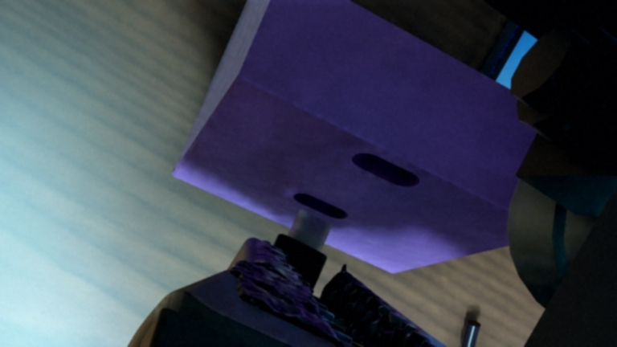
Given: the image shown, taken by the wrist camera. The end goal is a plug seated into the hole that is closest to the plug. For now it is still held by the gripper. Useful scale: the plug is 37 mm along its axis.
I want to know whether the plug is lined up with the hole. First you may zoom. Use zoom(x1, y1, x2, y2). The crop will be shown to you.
zoom(250, 160, 370, 280)
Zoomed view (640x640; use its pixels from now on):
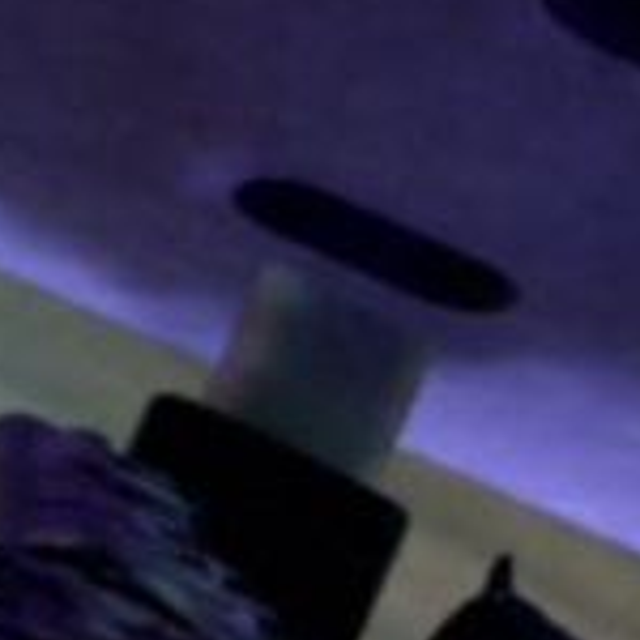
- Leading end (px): (351, 307)
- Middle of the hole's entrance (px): (376, 246)
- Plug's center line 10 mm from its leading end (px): (250, 528)
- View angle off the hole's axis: 70°
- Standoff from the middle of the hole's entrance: 3.7 mm
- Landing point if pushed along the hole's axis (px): (378, 227)
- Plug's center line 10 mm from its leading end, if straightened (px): (275, 531)
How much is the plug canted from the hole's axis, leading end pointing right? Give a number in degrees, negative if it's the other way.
6
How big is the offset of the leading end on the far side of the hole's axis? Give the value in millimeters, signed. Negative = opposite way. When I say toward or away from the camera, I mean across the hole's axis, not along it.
-2.3
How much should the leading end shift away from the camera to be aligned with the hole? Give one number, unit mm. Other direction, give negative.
2.3
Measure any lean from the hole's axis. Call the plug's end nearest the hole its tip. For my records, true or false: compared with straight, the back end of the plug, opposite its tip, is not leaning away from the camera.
False
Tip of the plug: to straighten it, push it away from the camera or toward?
Away
